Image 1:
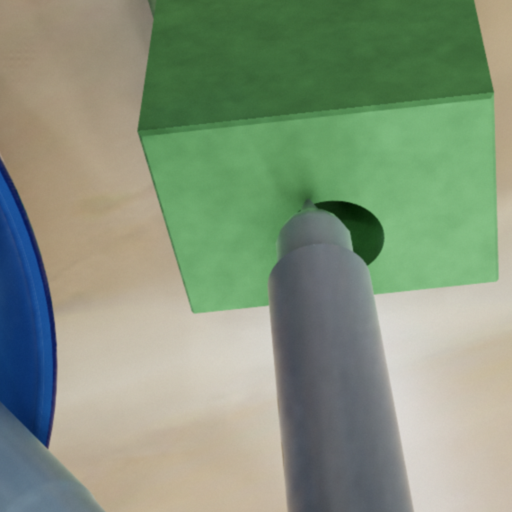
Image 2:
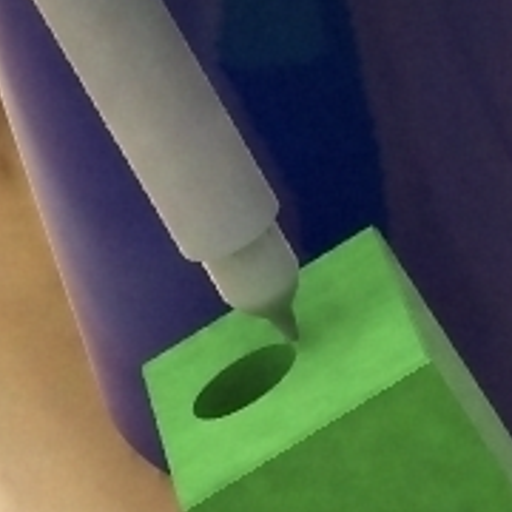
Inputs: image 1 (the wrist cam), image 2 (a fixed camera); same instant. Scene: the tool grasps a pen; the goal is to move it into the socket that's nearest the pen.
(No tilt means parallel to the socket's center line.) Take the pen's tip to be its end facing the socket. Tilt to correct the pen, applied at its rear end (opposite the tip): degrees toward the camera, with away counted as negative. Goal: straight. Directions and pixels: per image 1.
-4°

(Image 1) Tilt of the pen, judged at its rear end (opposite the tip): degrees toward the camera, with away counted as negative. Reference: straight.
4°

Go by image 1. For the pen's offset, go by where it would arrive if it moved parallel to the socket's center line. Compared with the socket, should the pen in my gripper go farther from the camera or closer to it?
It should go farther from the camera.

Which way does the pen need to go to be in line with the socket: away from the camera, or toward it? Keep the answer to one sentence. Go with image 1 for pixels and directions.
It needs to go away from the camera.

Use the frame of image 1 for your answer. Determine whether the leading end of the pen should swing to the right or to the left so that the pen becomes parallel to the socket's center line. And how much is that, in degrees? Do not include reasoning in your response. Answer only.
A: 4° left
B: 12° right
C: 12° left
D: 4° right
D

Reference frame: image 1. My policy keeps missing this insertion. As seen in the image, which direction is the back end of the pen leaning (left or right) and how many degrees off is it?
Right, 4 degrees
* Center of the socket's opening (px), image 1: (333, 239)
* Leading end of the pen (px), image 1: (308, 201)
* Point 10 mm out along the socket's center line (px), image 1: (335, 297)
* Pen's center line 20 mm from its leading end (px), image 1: (323, 313)
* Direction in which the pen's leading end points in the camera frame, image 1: [-0.13, -0.66, 0.74]
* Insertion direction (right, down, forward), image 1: [-0.06, -0.71, 0.70]
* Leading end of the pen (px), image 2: (295, 339)
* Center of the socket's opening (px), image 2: (244, 381)
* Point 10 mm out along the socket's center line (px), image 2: (195, 307)
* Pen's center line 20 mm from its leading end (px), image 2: (209, 189)
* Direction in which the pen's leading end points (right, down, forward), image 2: [0.43, 0.80, 0.41]
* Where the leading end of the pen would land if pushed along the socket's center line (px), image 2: (296, 340)
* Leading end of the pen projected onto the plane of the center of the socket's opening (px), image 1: (308, 200)

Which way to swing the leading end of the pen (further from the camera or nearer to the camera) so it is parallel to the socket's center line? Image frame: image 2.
Nearer

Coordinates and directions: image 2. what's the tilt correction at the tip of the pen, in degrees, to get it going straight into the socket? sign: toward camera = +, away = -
+5°
